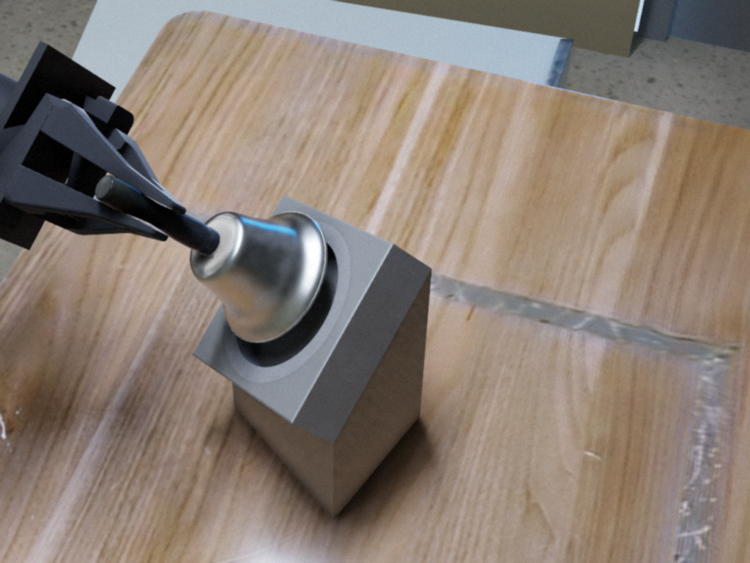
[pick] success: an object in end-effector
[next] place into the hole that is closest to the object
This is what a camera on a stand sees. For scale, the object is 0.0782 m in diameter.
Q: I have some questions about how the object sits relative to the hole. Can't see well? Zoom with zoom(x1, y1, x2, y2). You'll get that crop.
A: zoom(0, 90, 380, 470)
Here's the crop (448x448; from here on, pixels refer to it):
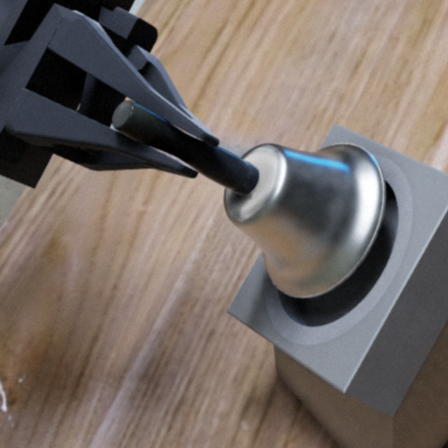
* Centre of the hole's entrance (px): (336, 248)
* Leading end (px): (324, 220)
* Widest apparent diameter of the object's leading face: 165 px
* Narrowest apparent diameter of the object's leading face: 107 px
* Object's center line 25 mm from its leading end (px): (288, 201)
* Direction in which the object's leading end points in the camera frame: [0.63, 0.36, 0.69]
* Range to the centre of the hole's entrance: 77.6 cm
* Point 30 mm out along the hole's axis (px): (290, 222)
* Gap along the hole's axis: 7 mm
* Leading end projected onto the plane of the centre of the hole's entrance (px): (334, 226)
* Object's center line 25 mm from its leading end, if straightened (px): (286, 198)
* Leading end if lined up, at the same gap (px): (326, 242)
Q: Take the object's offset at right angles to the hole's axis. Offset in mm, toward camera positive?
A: -10 mm
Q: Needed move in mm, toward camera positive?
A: 10 mm
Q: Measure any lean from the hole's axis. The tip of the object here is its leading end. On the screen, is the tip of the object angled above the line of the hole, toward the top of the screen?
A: Yes
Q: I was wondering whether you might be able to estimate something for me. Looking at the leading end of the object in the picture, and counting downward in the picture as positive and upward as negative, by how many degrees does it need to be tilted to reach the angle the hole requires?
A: +1.6°
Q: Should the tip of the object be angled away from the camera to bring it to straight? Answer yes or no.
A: no
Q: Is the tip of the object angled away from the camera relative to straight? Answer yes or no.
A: yes
